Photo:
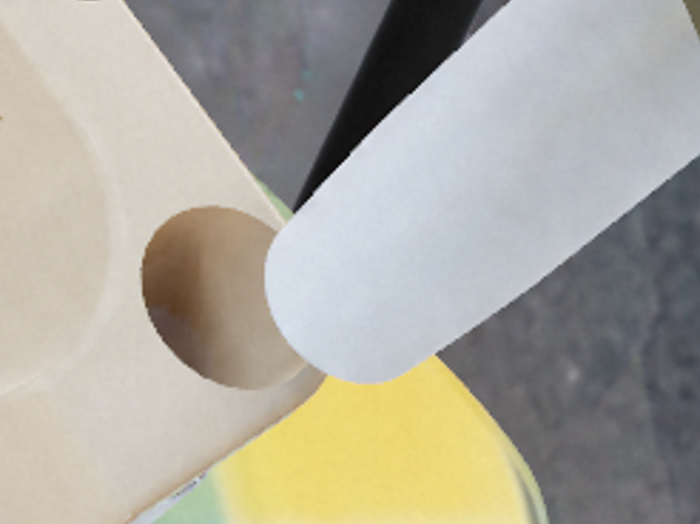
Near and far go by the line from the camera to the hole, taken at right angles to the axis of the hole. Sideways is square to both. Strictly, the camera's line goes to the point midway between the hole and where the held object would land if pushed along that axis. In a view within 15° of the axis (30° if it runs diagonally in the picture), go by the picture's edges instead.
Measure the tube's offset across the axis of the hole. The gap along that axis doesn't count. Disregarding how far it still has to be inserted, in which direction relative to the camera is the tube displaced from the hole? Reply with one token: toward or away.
away
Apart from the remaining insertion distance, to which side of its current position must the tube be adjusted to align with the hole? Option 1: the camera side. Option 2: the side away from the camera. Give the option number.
1
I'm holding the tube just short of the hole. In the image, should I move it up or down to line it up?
up
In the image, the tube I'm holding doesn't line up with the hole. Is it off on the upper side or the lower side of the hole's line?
lower
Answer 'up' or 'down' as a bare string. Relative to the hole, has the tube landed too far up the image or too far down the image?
down
